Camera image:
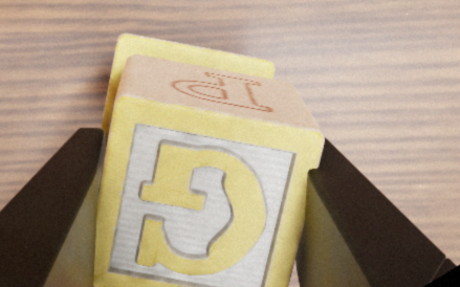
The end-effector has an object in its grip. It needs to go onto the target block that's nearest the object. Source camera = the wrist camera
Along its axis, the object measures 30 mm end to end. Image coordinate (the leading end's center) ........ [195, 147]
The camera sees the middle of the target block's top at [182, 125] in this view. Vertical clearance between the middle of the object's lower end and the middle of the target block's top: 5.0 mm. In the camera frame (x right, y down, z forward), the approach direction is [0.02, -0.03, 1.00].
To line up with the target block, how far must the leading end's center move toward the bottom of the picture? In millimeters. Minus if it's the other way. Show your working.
Leading end at [195, 147], target block at [182, 125]
Gap along the axis ≈ 5.0 mm
Pushed straight on, it lands at [194, 144]
Its miss has a component of 19.1 px toward the bottom of the picture
Scale that way ≈ 5.38 px/mm
Offset = 19.1 / 5.38 = 3.6 mm
Answer: -3.6
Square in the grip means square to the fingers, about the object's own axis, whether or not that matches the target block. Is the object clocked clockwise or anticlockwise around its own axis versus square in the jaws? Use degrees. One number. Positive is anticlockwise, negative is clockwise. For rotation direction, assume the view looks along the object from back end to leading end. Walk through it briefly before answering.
Across its leading end, its midline runs from [113, 132] to [277, 162]
Square in the fingers, that would run from [111, 145] to [279, 149]
So it's rolled about 9° clockwise
Answer: -9
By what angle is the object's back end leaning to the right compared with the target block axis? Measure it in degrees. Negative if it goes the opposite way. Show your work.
Leading end at [195, 147]
20 mm back along its center line: [198, 186]
If it were straight, that would be at [200, 160]
The difference has a component of 1.8 px to the left
At about 6.47 px/mm, that's 1.8 / 6.47 = 0.3 mm
Its back end leans asin(0.3 / 20) = 1° that way, so its leading end points to the right
Answer: -1
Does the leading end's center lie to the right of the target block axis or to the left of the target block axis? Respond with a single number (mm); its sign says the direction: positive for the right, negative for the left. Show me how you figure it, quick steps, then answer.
Leading end at [195, 147], target block at [182, 125]
Gap along the axis ≈ 5.0 mm
Pushed straight on, it lands at [194, 144]
Its miss has a component of 11.4 px to the right
Scale that way ≈ 5.4 px/mm
Offset = 11.4 / 5.4 = 2.1 mm
Answer: +2.1
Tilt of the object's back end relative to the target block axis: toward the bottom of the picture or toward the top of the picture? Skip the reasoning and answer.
down
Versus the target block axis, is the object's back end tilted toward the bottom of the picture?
yes
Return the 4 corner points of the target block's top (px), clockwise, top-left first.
[117, 30], [278, 60], [247, 220], [87, 190]
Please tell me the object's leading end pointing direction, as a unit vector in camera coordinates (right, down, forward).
[0.03, -0.24, 0.97]
